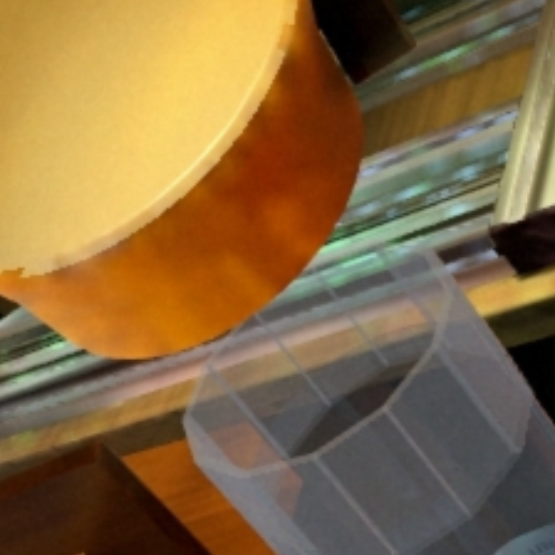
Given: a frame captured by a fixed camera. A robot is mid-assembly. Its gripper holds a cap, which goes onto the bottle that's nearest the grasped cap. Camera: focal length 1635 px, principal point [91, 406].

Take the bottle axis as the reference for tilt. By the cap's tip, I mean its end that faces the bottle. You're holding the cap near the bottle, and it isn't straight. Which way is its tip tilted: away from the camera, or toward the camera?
away

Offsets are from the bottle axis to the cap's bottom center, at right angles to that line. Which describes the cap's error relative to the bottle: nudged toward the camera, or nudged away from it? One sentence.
It's nudged toward the camera.

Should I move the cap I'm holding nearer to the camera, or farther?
I should move it farther.

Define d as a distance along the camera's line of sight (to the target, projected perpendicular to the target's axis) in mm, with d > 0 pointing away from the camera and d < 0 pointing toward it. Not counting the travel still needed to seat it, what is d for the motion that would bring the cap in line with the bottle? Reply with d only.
3.5
